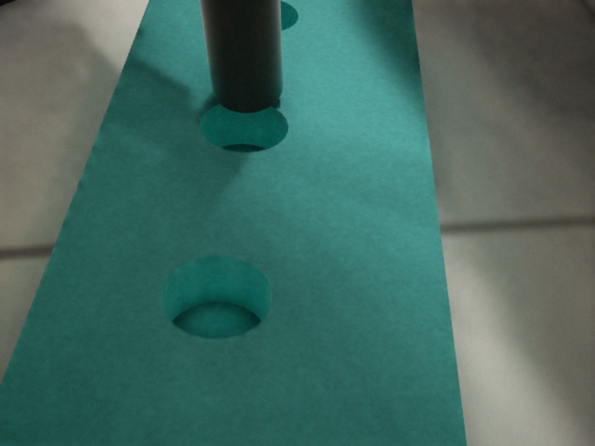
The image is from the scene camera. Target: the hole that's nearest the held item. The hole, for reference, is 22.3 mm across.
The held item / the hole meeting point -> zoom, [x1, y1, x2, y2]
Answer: [120, 0, 350, 230]
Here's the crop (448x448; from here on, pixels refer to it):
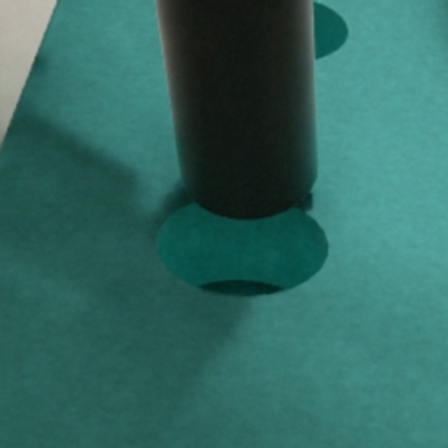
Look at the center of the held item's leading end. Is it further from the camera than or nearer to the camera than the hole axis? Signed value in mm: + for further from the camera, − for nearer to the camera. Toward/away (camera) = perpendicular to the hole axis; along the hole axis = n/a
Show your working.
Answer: Bottom at [249, 169], hole at [242, 243]
Gap along the axis ≈ 2.7 mm
Pushed straight in, it lands at [248, 185]
Its miss has a component of 58.1 px further from the camera
Scale that way ≈ 4.29 px/mm
Offset = 58.1 / 4.29 = 13.5 mm
So: 13.5
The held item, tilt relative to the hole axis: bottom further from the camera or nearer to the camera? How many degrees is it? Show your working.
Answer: If it were straight, the held item would be seen about 57° from end-on
It's seen about 43° from end-on
Its rear end leans 57 - 43 = 14° nearer to the camera, so its bottom points further from the camera
So: 14° further
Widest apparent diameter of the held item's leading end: 139 px
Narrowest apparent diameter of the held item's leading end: 102 px
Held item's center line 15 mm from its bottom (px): [242, 87]
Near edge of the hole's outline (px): [241, 296]
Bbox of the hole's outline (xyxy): [155, 194, 328, 296]
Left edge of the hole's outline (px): [155, 240]
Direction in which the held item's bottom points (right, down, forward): [0.01, 0.55, 0.83]
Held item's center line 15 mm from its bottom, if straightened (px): [252, 70]
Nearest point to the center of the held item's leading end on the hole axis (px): [243, 226]
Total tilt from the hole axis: 15°
